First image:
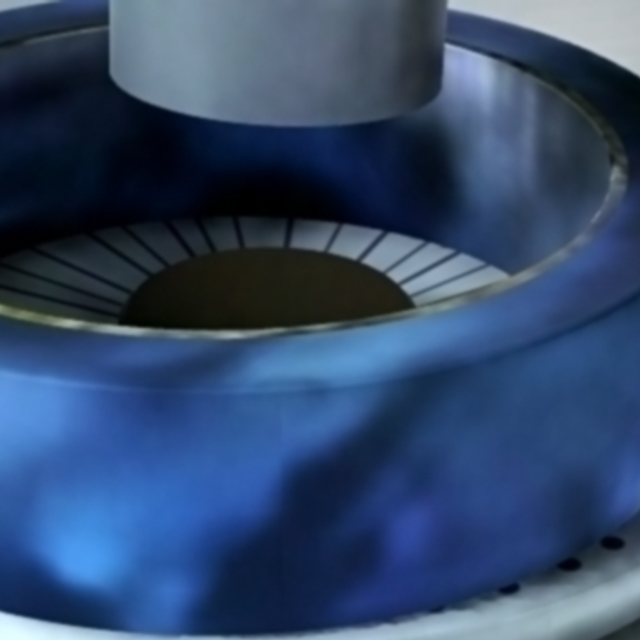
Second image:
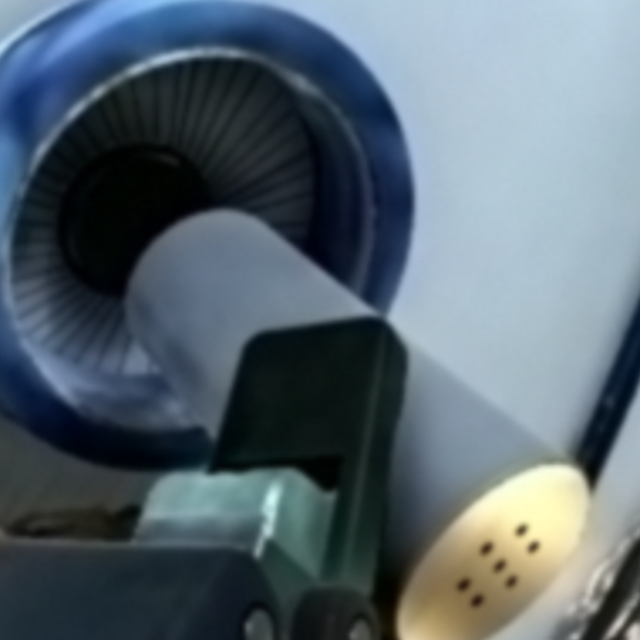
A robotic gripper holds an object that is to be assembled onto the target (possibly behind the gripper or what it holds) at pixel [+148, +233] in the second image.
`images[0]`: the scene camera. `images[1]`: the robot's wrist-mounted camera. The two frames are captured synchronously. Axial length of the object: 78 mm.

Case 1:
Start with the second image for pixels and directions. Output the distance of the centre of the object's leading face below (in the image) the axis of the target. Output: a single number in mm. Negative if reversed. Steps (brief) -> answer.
Leading end at (207, 290), target at (148, 233)
Gap along the axis ≈ 22.7 mm
Pushed straight on, it lands at (161, 247)
Its miss has a component of 15.9 px down in the image
Scale that way ≈ 4.69 px/mm
Offset = 15.9 / 4.69 = 3.4 mm
Answer: 3.4
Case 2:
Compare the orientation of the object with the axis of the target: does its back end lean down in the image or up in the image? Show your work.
Leading end at (207, 290)
50 mm back along its center line: (367, 447)
If it were straight, that would be at (359, 425)
The difference has a component of 25.7 px down in the image
At about 5.87 px/mm, that's 25.7 / 5.87 = 4.4 mm
Its back end leans asin(4.4 / 50) = 5° that way, so its leading end points up in the image
Answer: Down
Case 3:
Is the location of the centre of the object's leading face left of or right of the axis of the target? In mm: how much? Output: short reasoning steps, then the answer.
Leading end at (207, 290), target at (148, 233)
Gap along the axis ≈ 22.7 mm
Pushed straight on, it lands at (161, 247)
Its miss has a component of 11.9 px right
Scale that way ≈ 4.82 px/mm
Offset = 11.9 / 4.82 = 2.5 mm
Answer: Right, 2.5 mm
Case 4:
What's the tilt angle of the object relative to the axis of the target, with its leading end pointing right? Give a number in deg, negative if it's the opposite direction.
-2
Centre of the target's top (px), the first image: (269, 307)
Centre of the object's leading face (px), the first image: (276, 74)
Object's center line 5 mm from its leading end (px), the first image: (278, 22)
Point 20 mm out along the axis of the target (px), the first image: (266, 118)
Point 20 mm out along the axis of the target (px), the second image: (188, 270)
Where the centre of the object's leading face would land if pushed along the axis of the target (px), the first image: (278, 289)
